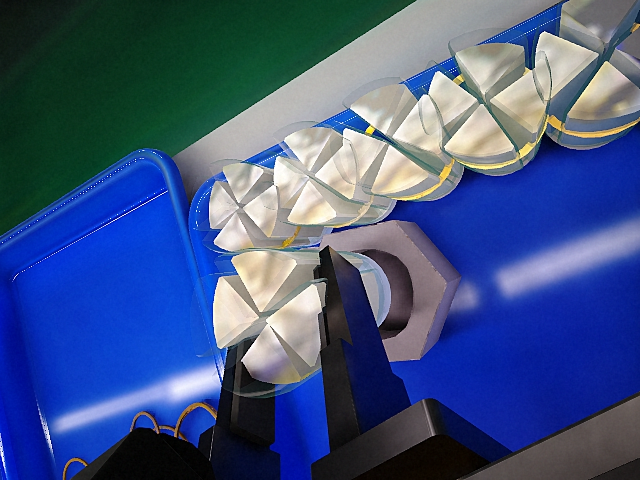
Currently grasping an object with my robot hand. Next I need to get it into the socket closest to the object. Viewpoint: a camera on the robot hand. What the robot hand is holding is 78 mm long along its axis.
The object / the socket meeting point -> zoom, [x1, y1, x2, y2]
[150, 140, 460, 450]
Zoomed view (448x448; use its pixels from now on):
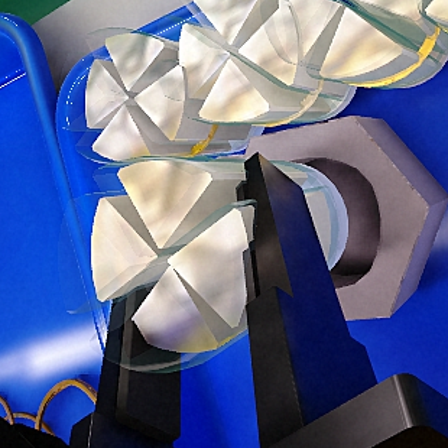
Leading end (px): (291, 222)
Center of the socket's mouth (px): (315, 223)
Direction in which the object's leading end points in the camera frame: [0.44, 0.00, 0.90]
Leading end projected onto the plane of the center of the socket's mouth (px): (307, 217)
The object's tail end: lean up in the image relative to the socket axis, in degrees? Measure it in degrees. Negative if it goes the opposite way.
0
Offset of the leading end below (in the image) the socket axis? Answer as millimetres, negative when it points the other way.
-2.4
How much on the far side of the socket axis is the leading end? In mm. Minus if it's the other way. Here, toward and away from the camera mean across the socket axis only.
2.1
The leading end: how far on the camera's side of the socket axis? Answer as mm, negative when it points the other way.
-2.1
